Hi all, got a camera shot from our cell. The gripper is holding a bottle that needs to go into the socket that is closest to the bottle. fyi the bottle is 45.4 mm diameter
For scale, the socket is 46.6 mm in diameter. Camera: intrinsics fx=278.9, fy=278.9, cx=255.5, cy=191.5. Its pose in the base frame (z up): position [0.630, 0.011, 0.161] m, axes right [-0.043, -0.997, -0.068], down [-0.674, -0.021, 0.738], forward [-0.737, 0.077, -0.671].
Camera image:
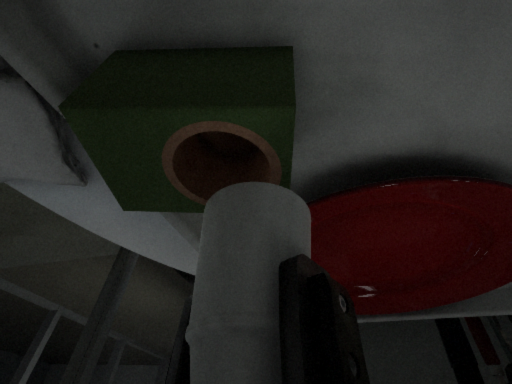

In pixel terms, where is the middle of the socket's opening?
(221, 172)

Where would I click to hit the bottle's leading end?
(257, 218)

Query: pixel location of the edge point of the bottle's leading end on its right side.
(308, 225)

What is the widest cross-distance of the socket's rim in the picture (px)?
100 px

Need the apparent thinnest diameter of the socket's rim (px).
71 px

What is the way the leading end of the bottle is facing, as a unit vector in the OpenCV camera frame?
[0.06, -0.73, 0.68]

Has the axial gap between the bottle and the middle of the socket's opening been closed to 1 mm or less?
No

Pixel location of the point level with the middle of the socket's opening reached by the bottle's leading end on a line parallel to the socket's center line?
(260, 181)

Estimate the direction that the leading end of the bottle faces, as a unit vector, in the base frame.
[-0.01, 0.01, -1.00]

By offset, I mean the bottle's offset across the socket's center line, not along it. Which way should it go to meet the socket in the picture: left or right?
Left

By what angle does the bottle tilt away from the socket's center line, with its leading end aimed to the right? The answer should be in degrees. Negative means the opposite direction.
-1

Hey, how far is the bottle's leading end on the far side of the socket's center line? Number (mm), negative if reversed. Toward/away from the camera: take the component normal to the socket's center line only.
2.4

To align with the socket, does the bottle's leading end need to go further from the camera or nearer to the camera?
Nearer

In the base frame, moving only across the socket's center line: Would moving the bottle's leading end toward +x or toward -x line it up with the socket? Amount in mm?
+x, 5.8 mm

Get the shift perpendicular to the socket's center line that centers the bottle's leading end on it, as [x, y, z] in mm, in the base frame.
[5.8, 18.0, 0.0]

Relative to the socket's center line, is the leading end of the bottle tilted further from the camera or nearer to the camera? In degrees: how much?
Further, 1 degree
